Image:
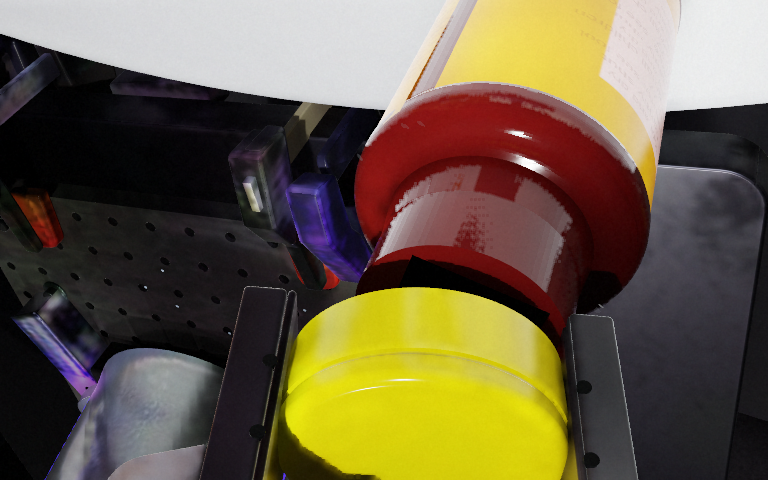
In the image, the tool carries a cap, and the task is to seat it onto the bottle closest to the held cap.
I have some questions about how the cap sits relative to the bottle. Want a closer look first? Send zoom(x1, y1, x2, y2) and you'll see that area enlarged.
zoom(220, 80, 620, 480)
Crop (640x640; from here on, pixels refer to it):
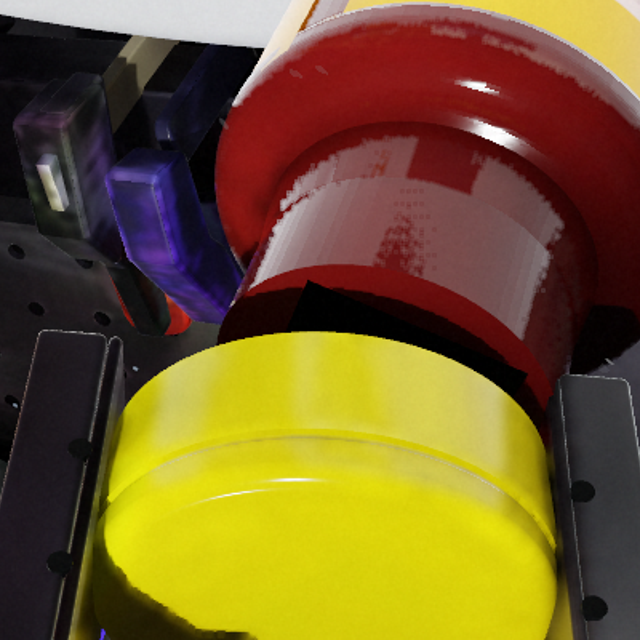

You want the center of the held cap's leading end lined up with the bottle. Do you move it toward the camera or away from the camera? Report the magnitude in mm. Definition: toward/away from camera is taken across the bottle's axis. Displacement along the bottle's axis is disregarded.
toward, 3.9 mm

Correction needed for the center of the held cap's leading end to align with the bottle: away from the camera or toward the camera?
toward

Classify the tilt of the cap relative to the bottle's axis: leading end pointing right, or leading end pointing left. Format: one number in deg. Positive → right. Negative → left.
-13

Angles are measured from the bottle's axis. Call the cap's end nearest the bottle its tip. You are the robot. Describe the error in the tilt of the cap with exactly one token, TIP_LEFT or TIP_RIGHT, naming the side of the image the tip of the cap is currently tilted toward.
TIP_LEFT

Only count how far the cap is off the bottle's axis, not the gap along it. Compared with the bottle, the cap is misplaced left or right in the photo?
Left

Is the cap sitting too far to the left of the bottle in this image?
Yes

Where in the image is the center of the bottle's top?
(380, 394)

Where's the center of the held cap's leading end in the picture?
(326, 476)

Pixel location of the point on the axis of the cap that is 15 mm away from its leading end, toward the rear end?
(319, 623)

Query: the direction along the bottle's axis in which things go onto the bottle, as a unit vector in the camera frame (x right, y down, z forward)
[0.31, -0.66, 0.69]

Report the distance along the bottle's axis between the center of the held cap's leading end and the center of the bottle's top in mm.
8.0 mm

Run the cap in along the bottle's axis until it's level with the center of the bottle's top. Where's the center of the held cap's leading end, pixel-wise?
(349, 412)

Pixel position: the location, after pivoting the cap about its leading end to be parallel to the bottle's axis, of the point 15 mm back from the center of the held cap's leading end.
(278, 613)
